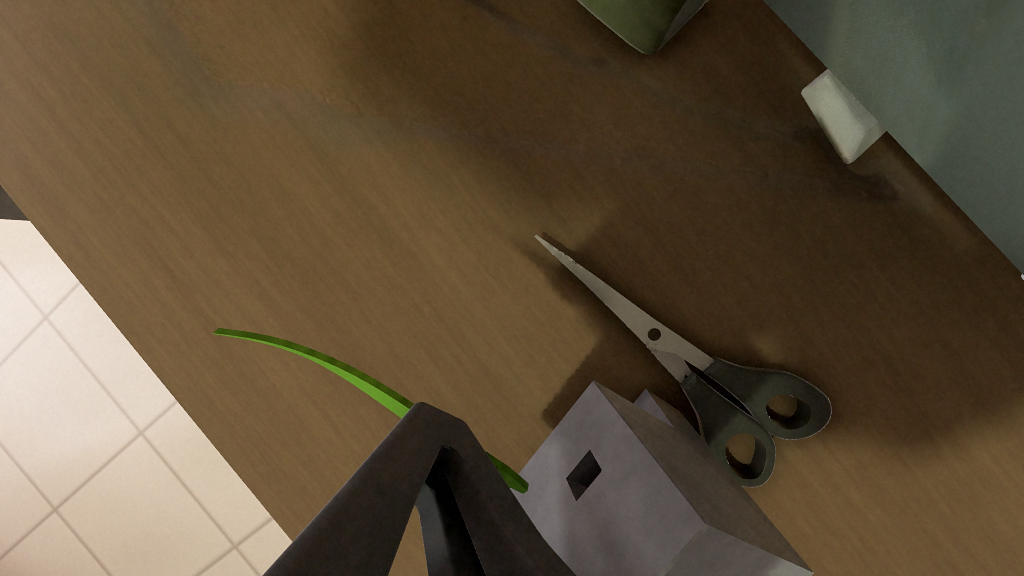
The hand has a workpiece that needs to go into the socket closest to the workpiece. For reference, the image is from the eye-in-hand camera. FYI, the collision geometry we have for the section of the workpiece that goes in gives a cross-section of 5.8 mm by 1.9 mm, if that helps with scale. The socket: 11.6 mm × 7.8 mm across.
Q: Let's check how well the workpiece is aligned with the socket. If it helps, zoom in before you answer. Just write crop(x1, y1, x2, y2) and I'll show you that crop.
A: crop(450, 366, 660, 576)
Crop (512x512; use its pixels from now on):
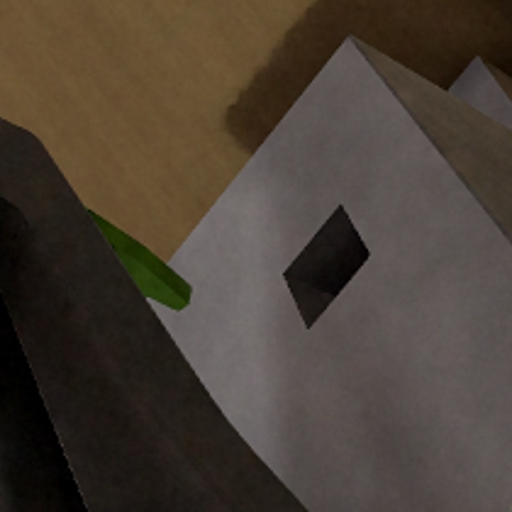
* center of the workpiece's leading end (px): (185, 299)
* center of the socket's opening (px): (324, 265)
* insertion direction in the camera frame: [0.78, 0.51, 0.36]
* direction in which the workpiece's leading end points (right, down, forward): [0.82, 0.57, 0.09]
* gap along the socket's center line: 17 mm
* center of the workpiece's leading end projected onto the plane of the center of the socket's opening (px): (302, 345)
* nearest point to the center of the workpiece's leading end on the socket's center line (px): (213, 215)
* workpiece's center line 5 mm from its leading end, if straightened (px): (148, 284)

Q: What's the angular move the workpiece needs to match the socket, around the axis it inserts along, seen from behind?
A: 24 degrees counterclockwise

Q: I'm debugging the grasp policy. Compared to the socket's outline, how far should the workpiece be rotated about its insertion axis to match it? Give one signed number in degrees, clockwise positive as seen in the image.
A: -24°

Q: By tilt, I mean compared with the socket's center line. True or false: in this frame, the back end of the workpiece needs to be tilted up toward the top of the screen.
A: False

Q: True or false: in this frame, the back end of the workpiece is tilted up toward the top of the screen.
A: True

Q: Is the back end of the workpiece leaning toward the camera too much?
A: No

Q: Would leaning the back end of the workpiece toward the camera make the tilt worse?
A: No
